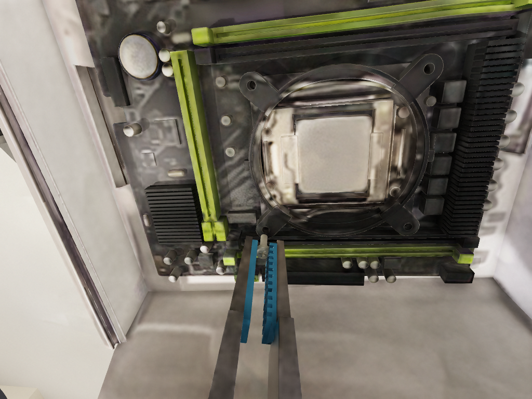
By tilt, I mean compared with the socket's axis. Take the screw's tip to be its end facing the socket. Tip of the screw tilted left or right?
Left
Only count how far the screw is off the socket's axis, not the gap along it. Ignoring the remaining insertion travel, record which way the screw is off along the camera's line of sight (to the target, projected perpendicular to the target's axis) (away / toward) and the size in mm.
Away, 3.3 mm
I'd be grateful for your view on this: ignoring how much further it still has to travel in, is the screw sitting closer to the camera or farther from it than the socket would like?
farther
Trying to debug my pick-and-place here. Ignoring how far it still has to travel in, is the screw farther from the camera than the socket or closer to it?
Farther
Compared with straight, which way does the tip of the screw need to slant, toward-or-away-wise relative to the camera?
Away from the camera
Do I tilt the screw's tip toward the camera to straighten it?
No.
